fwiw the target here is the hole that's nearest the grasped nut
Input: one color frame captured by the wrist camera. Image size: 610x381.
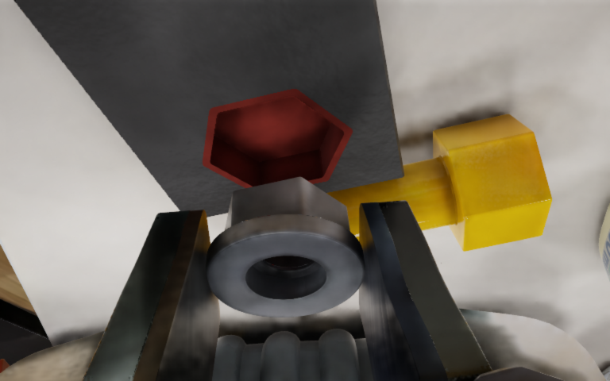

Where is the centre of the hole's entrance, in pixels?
[274, 147]
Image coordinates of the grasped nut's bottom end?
[283, 218]
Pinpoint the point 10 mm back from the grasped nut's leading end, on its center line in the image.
[285, 269]
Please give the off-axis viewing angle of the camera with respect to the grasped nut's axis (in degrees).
51°
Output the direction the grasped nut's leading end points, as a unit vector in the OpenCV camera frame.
[-0.06, -0.75, 0.66]
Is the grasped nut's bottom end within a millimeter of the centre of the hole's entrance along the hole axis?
no
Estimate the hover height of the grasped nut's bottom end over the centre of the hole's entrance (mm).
13.0 mm
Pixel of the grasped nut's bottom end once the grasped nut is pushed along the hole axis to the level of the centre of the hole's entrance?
[280, 157]
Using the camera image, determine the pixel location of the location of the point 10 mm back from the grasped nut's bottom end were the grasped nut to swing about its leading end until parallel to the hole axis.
[286, 272]
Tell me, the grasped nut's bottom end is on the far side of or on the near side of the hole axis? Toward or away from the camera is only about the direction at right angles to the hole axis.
far side
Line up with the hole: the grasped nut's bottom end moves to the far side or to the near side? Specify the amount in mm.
near side, 2.8 mm
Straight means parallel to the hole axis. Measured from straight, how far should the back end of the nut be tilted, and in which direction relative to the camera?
5°, away from the camera
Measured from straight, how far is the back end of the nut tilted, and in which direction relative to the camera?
5°, toward the camera
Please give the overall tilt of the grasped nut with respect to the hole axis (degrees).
5°
